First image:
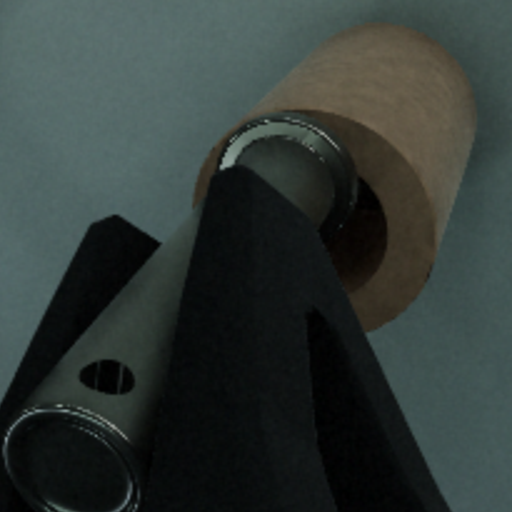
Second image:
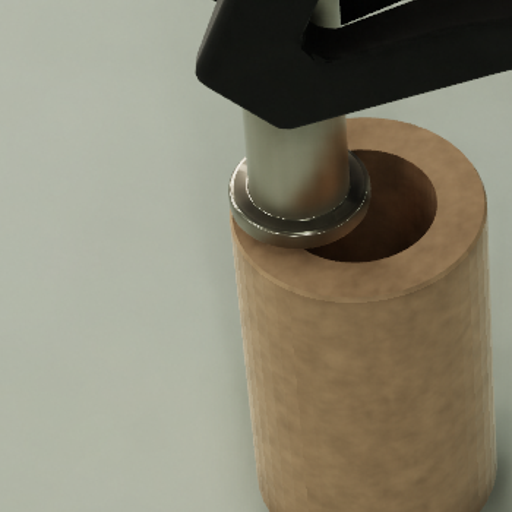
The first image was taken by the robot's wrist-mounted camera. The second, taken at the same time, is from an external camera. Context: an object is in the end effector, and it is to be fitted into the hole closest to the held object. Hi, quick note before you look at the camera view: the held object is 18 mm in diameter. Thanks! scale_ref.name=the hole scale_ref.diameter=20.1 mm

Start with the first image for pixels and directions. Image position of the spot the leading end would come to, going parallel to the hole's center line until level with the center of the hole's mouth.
[289, 177]
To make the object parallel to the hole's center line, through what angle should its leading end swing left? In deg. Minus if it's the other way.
-0.1
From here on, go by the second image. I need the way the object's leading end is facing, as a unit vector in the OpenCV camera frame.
[0.06, 0.69, 0.72]
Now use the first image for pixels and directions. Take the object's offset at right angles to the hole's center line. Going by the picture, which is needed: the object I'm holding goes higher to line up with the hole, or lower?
lower
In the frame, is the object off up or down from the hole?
up
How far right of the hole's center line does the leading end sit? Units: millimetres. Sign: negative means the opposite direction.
-2.6
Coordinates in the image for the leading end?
[289, 178]
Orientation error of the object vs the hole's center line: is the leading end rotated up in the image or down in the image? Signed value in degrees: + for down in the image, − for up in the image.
-0.7
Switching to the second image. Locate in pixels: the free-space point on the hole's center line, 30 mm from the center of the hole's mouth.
[345, 31]
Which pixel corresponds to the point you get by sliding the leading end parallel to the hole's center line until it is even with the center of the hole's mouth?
[300, 202]
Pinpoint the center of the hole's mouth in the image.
[357, 205]
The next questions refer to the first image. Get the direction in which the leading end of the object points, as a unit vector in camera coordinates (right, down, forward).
[0.21, -0.37, 0.90]
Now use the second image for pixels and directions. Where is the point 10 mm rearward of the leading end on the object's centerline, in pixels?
[296, 144]
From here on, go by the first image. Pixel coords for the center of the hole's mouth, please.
[310, 229]
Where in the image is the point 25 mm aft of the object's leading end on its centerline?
[227, 263]
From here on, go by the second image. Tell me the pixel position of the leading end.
[300, 200]
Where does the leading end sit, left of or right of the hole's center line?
Left
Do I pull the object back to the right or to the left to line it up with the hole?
right
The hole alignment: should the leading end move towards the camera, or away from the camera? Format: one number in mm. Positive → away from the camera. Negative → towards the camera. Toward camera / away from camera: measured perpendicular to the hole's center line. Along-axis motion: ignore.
-1.4
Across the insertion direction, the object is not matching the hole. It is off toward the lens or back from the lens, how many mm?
Back from the lens, 1.4 mm.
